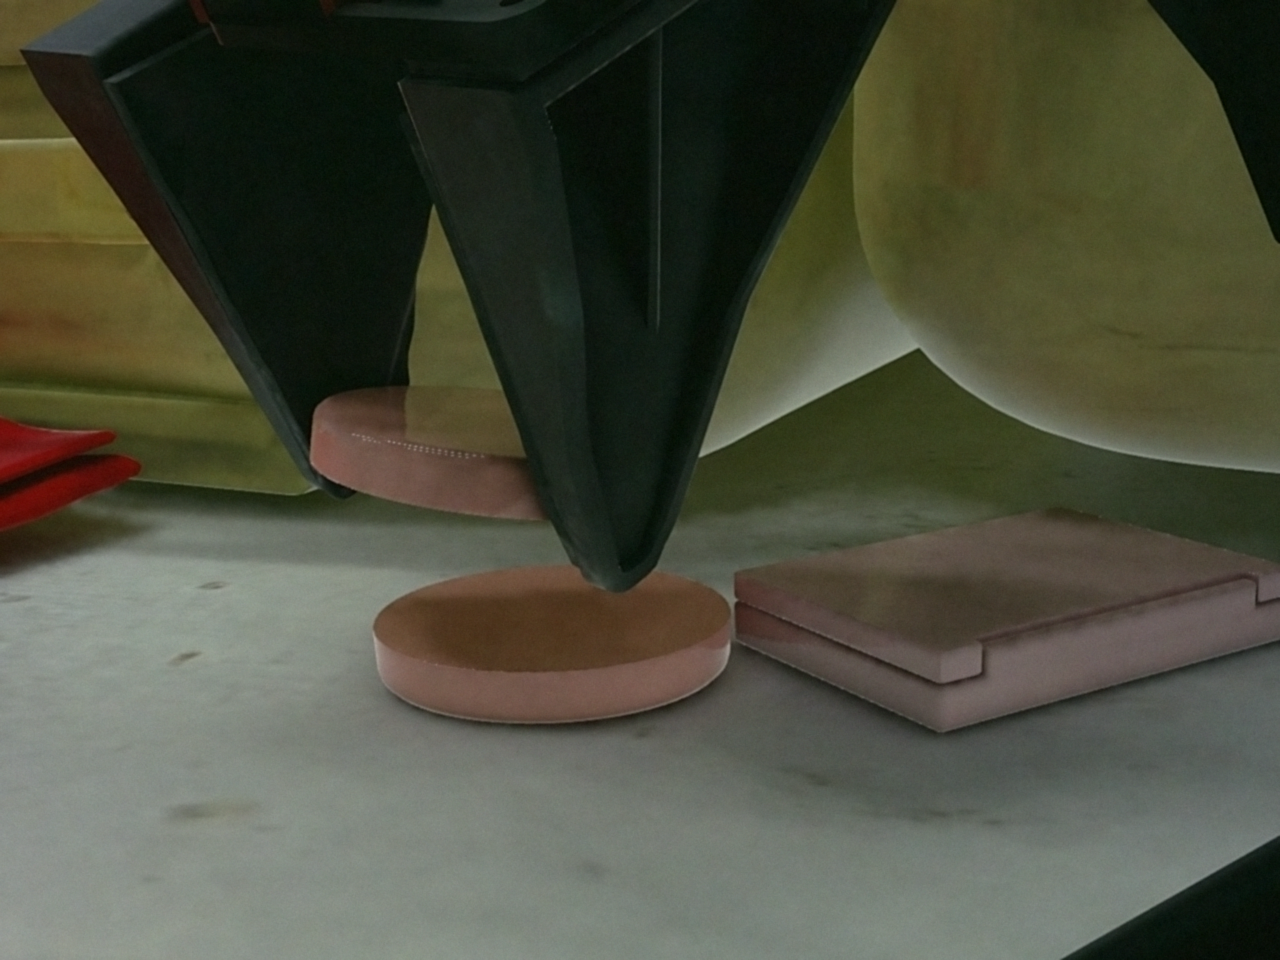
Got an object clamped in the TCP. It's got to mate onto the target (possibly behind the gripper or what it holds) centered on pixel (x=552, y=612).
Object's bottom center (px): (499, 473)
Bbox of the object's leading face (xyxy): [310, 433, 684, 521]
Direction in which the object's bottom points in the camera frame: [-0.11, 0.97, 0.21]
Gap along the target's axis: 25 mm
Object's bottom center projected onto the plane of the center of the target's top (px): (506, 628)
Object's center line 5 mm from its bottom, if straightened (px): (498, 441)
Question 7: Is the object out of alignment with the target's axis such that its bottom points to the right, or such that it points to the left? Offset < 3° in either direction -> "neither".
Left
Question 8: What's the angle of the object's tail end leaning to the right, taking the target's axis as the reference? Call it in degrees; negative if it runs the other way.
+8
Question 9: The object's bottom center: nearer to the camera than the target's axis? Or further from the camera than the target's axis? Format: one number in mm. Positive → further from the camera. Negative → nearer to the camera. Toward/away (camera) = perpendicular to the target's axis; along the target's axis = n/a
-7
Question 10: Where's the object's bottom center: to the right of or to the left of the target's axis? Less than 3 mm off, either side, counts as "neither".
Left
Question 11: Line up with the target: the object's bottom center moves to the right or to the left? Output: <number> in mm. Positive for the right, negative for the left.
+7
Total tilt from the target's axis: 8°
